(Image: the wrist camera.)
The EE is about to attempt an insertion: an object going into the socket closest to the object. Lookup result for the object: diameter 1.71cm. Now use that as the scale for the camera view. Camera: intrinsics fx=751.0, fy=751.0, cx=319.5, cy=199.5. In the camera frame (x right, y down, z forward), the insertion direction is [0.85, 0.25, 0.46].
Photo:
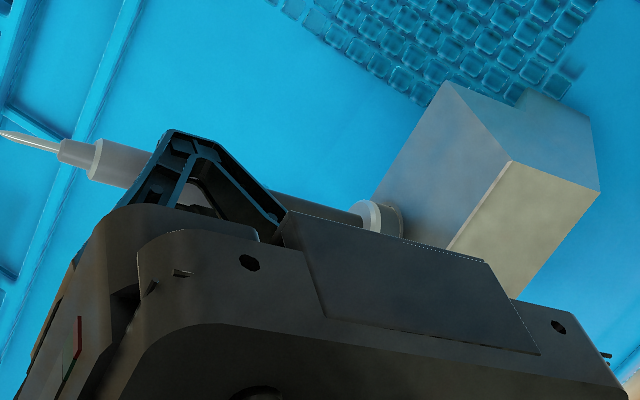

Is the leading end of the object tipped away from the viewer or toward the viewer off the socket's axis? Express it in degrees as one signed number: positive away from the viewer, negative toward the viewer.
-0.6
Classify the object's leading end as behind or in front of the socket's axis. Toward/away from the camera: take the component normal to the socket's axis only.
in front
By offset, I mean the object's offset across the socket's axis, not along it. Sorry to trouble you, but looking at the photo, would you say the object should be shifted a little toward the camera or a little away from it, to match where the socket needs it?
away
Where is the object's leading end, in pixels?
(382, 238)
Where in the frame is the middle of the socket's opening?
(380, 238)
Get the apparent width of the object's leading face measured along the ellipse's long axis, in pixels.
64
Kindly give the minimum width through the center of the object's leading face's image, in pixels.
34
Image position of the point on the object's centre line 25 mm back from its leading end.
(301, 215)
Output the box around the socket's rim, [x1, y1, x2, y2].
[361, 205, 400, 272]
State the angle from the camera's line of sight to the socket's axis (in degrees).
57.6
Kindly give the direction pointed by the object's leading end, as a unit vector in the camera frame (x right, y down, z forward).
[0.86, 0.25, 0.45]
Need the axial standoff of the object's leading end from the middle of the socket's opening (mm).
1
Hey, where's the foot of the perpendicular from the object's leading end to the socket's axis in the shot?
(375, 237)
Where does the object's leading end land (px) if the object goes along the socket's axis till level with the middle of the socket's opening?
(386, 239)
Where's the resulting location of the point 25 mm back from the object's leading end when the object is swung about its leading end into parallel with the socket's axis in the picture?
(301, 215)
